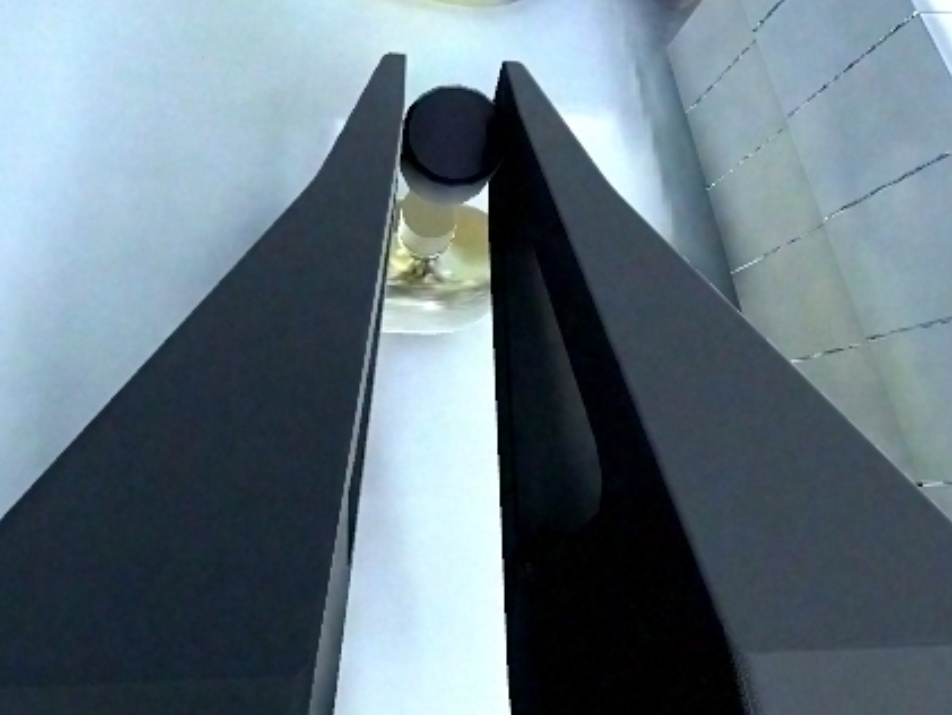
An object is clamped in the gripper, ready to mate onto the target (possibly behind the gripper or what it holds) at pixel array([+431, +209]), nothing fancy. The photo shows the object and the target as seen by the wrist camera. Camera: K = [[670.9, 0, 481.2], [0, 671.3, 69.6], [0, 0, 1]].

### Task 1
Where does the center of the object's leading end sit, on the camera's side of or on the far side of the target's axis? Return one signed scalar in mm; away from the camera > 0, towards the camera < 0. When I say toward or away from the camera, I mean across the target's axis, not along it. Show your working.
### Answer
Lower end at (446, 158), target at (431, 209)
Gap along the axis ≈ 29.3 mm
Pushed straight on, it lands at (431, 218)
Its miss has a component of 9.1 px towards the camera
Scale that way ≈ 4.97 px/mm
Offset = 9.1 / 4.97 = 1.8 mm
=> -1.8
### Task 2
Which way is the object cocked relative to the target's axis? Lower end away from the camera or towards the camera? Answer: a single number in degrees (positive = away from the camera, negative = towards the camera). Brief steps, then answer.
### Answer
Lower end at (446, 158)
10 mm back along its center line: (453, 140)
If it were straight, that would be at (453, 130)
The difference has a component of 9.2 px towards the camera
At about 6.27 px/mm, that's 9.2 / 6.27 = 1.5 mm
Its back end leans asin(1.5 / 10) = 9° that way, so its lower end points away from the camera
=> 9
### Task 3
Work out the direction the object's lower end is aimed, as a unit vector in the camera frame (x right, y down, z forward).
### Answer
[-0.14, 0.38, 0.91]
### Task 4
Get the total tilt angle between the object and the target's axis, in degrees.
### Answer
9°
